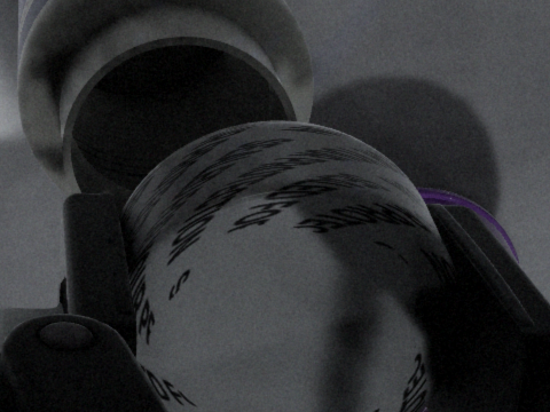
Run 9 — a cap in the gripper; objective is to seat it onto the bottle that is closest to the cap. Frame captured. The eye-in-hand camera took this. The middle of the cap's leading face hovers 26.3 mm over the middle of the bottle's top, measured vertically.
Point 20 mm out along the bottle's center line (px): (197, 210)
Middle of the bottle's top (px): (180, 148)
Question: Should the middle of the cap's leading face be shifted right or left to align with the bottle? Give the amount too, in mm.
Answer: 6 mm left
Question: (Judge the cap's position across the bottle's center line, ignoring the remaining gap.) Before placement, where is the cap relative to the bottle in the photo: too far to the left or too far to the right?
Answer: It's too far to the right.
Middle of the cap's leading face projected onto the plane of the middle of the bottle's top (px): (235, 168)
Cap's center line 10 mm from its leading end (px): (279, 303)
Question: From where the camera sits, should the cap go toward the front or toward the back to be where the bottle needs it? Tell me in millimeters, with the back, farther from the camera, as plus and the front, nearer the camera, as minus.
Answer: -5 mm
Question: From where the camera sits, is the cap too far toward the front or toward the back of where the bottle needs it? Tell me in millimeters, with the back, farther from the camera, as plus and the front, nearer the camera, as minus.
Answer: +5 mm
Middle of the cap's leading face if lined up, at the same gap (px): (203, 232)
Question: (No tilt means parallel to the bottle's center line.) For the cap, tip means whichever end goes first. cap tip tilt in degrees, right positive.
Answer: 2.8
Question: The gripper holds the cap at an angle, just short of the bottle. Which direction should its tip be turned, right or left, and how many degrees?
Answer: Left, 2.8 degrees
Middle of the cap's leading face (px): (266, 255)
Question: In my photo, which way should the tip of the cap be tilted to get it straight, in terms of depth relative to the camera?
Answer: Away from the camera
